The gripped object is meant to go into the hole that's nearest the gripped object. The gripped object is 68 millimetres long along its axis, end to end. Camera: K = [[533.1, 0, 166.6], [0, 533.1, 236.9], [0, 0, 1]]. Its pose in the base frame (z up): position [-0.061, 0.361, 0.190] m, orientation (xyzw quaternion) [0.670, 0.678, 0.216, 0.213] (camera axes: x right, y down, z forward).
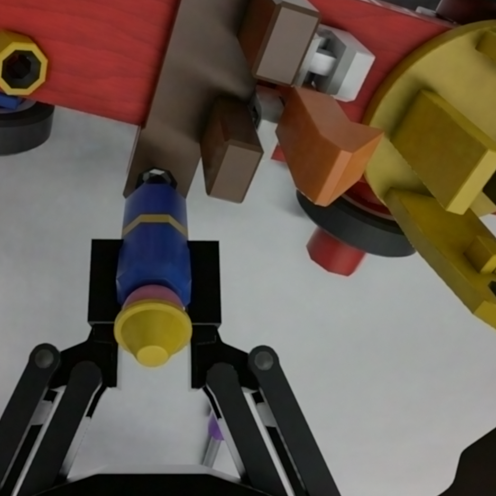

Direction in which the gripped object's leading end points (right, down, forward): [0.00, -0.58, 0.82]
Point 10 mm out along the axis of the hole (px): (155, 203)

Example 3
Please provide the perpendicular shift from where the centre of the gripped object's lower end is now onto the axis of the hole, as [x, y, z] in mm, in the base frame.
[3.2, -0.1, 0.0]

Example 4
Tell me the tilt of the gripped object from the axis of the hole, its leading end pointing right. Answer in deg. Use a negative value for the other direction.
0

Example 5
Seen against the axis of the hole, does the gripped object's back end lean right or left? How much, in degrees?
0°

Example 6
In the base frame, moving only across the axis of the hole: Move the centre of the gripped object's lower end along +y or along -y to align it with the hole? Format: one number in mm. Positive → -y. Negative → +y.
0

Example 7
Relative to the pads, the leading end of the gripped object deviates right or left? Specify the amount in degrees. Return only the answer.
0°

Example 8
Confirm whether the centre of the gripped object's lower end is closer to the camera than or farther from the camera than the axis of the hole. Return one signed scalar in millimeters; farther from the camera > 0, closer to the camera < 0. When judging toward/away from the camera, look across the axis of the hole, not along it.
-3

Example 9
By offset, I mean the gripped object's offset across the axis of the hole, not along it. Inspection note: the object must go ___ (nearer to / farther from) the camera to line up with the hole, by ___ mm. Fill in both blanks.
Farther from, 3 mm
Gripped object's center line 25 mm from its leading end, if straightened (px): (155, 228)
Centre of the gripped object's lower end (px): (156, 180)

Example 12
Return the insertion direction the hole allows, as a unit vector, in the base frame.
[0.00, 0.00, -1.00]

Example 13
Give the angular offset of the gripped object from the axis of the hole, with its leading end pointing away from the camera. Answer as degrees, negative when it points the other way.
0

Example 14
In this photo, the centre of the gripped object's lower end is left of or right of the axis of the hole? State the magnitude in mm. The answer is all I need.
0 mm
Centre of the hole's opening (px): (156, 185)
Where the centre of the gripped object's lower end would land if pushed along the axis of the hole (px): (156, 176)
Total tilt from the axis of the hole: 0°
